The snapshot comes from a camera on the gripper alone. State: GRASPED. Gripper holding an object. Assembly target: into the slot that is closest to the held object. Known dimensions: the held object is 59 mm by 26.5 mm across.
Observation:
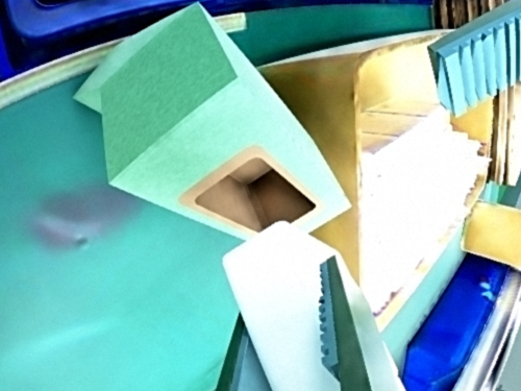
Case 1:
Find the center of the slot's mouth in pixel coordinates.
[263, 204]
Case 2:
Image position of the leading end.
[286, 252]
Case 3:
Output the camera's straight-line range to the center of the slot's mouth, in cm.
14.9 cm
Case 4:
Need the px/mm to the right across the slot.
2.3
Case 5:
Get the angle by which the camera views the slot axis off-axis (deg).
61°
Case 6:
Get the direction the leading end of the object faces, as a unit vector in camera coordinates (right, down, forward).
[-0.39, -0.82, 0.42]
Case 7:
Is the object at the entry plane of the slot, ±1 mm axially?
No
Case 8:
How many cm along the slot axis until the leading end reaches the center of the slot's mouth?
2.50 cm
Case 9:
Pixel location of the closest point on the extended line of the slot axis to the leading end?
[286, 254]
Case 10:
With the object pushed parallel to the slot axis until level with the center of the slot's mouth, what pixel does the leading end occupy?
[263, 200]
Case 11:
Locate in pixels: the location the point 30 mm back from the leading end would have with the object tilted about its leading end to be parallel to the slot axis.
[319, 321]
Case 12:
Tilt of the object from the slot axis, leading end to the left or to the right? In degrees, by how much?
0°
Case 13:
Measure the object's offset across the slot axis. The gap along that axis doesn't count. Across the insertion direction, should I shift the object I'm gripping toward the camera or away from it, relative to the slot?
I should shift it away from the camera.
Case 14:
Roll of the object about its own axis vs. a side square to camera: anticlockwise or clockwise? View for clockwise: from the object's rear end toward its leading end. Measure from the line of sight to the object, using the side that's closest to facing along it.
Anticlockwise
